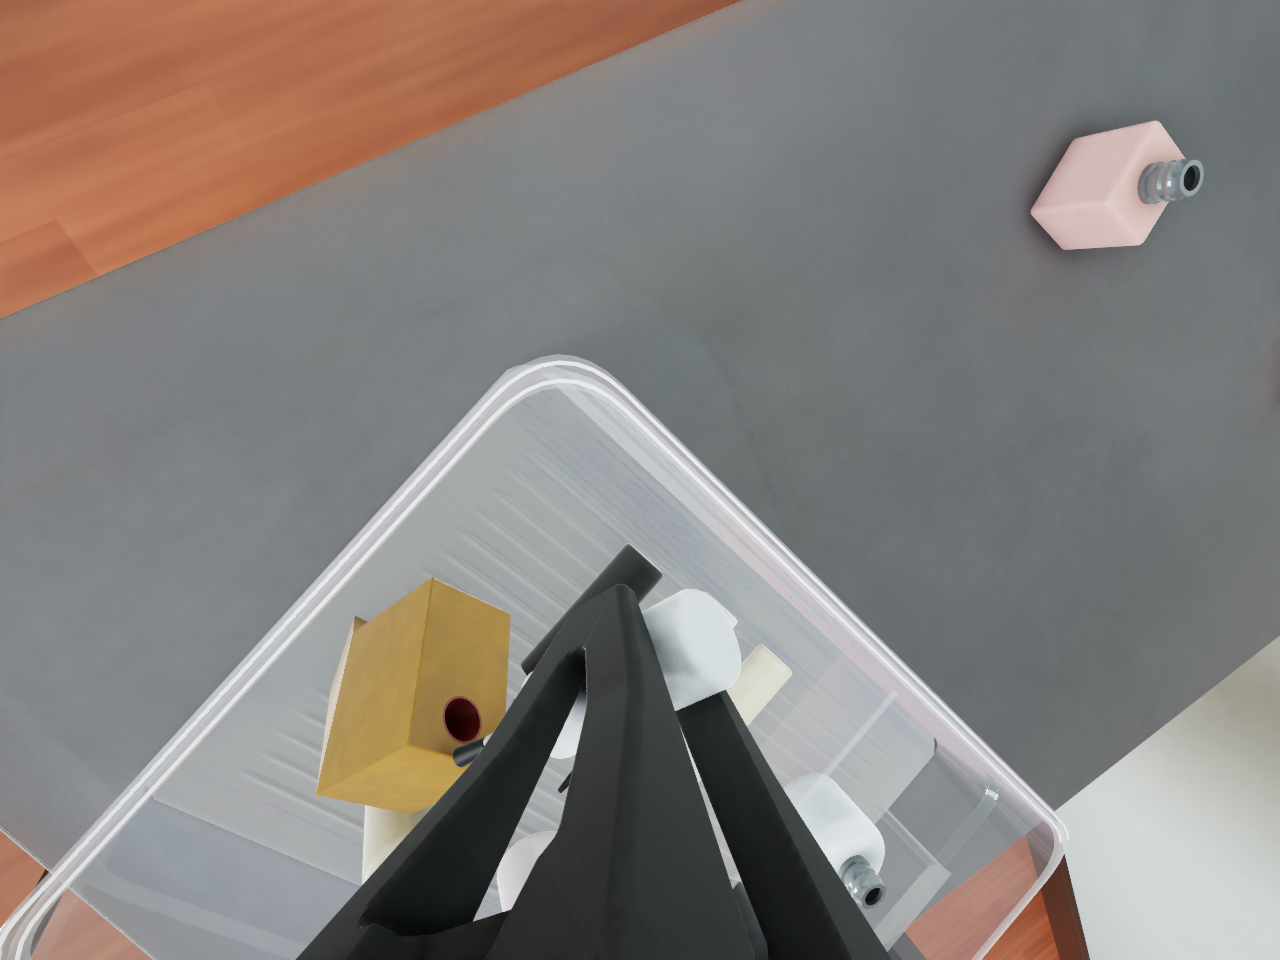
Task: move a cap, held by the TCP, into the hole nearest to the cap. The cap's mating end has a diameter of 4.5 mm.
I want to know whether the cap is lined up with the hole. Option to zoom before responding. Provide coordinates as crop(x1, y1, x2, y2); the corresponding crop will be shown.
crop(340, 670, 550, 880)
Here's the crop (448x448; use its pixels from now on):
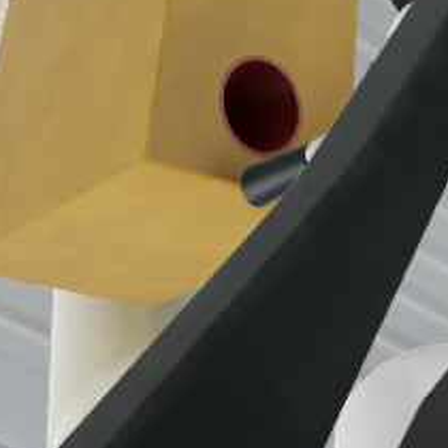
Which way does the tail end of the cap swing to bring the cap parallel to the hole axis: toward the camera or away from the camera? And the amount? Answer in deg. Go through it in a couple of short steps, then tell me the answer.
If it were straight, the cap would be seen about 41° from end-on
It's seen about 39° from end-on
Its tail end leans 41 - 39 = 2° toward the camera, so its leading end points away from the camera
Answer: 2° away
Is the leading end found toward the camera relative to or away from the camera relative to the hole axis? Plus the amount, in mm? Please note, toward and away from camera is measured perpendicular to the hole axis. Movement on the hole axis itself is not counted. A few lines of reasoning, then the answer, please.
Leading end at [257, 186], hole at [261, 105]
Gap along the axis ≈ 1.8 mm
Pushed straight in, it lands at [246, 191]
Its miss has a component of 46.5 px toward the camera
Scale that way ≈ 7.42 px/mm
Offset = 46.5 / 7.42 = 6.3 mm
Answer: 6.3 mm toward
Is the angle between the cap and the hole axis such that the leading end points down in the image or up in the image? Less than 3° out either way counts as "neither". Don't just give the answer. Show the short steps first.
Leading end at [257, 186]
10 mm back along its center line: [317, 156]
If it were straight, that would be at [319, 155]
The difference has a component of 0.4 px down in the image
At about 10.04 px/mm, that's 0.4 / 10.04 = 0.0 mm
Its tail end leans asin(0.0 / 10) = 0° that way
Answer: neither
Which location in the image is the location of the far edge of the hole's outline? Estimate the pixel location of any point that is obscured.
[293, 90]
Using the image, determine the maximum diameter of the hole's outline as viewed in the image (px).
94
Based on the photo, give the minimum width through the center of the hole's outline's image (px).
73
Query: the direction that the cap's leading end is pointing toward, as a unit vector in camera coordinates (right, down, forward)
[-0.74, 0.49, 0.46]
